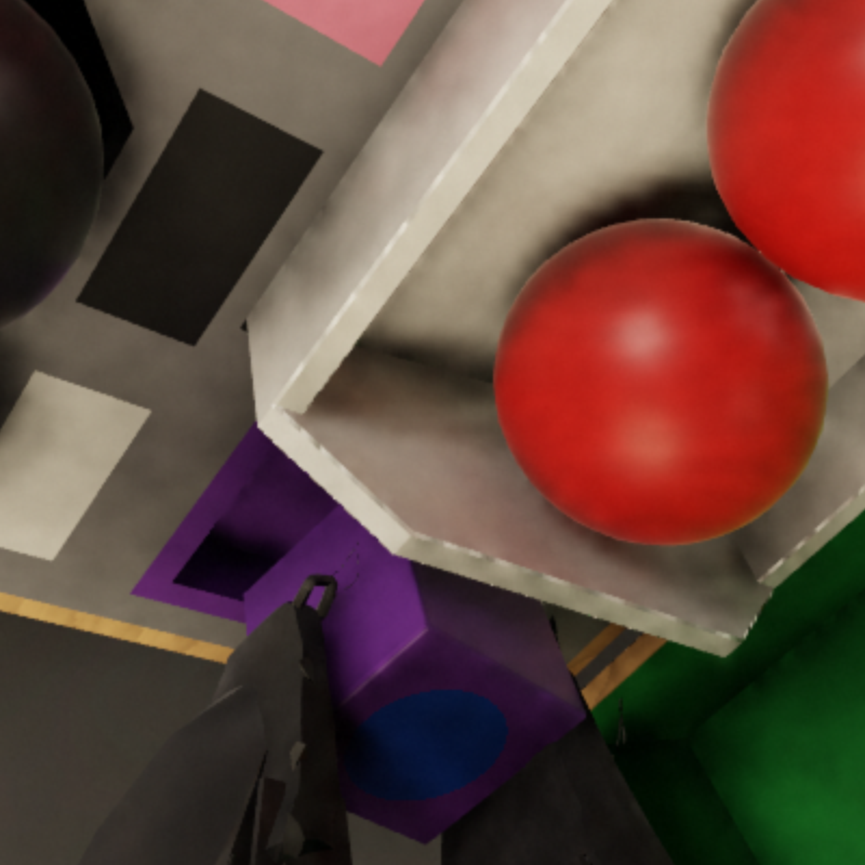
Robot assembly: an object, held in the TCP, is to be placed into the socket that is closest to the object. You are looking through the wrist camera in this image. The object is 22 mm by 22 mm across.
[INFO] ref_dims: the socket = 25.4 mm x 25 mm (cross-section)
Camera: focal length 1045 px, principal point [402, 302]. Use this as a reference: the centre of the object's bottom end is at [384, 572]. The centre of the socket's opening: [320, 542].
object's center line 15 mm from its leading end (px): [411, 684]
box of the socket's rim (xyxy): [168, 434, 470, 632]
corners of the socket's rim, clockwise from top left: [282, 434], [470, 504], [352, 632], [168, 580]
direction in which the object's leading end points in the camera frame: [-0.19, -0.50, 0.85]
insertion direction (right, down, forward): [-0.18, -0.58, 0.79]
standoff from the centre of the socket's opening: 8.1 mm
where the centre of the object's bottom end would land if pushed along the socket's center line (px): [372, 516]
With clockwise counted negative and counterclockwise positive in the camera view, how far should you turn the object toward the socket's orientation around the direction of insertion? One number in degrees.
+11°
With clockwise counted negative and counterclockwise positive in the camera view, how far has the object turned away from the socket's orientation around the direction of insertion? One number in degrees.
-11°
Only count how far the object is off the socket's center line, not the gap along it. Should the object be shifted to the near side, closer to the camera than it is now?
No
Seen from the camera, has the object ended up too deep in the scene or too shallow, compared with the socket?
Too shallow
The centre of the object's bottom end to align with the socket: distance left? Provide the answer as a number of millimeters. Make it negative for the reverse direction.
6.4
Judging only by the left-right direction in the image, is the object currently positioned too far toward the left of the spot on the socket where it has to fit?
No
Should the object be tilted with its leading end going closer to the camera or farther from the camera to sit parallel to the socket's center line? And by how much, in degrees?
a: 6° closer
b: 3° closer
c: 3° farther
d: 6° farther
a
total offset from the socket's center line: 6.9 mm
